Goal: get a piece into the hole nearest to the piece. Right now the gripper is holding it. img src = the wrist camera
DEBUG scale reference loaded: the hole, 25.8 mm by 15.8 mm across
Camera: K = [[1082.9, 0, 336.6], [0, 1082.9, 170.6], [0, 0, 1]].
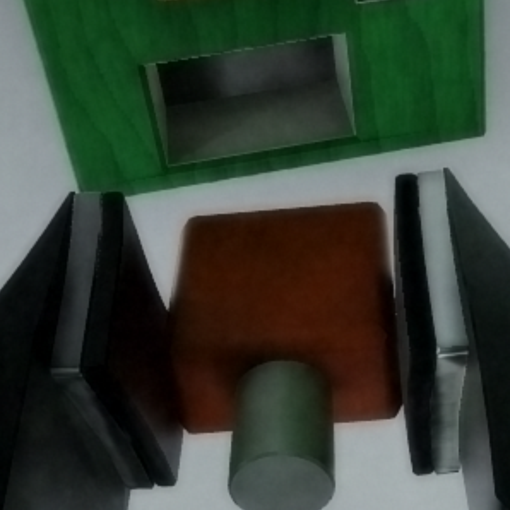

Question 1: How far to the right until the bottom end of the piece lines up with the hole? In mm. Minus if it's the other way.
-1.0
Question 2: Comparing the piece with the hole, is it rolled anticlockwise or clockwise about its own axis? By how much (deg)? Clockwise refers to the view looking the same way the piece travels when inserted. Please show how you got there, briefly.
Across its leading end, its midline runs from (194, 253) to (384, 237)
Matched to the hole, that would run from (194, 253) to (384, 237)
So it's rolled about 0°
Answer: 0°
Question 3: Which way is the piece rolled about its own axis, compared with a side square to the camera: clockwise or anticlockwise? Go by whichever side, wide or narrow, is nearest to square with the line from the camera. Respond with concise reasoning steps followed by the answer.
Across its leading end, its midline runs from (194, 253) to (384, 237)
Square to the camera, that would run from (192, 242) to (384, 247)
So it's rolled about 8° anticlockwise
Answer: Anticlockwise
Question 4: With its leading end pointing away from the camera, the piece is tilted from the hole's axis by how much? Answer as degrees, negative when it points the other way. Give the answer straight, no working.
+1
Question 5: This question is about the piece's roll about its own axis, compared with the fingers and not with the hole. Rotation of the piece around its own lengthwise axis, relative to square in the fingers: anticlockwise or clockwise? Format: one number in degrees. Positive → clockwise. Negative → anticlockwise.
-1
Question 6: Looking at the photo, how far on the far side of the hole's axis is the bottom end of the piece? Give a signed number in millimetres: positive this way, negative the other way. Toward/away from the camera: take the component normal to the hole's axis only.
+7.2
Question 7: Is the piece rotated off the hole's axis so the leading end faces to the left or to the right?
Right
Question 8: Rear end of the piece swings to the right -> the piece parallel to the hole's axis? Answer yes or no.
Yes
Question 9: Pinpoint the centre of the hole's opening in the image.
(254, 104)
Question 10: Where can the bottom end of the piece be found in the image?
(289, 245)
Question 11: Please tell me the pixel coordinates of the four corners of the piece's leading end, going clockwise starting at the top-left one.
(184, 210), (380, 193), (388, 278), (202, 293)
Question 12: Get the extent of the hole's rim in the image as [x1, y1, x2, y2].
[141, 33, 358, 172]
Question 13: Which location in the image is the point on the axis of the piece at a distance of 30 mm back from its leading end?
(283, 439)
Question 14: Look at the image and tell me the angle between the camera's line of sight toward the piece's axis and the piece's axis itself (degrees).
39°
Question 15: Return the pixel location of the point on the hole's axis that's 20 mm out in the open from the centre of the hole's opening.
(271, 193)
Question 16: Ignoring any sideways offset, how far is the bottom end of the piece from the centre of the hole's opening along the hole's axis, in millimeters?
21.1 mm
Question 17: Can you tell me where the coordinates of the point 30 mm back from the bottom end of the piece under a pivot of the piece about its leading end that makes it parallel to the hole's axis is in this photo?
(326, 437)
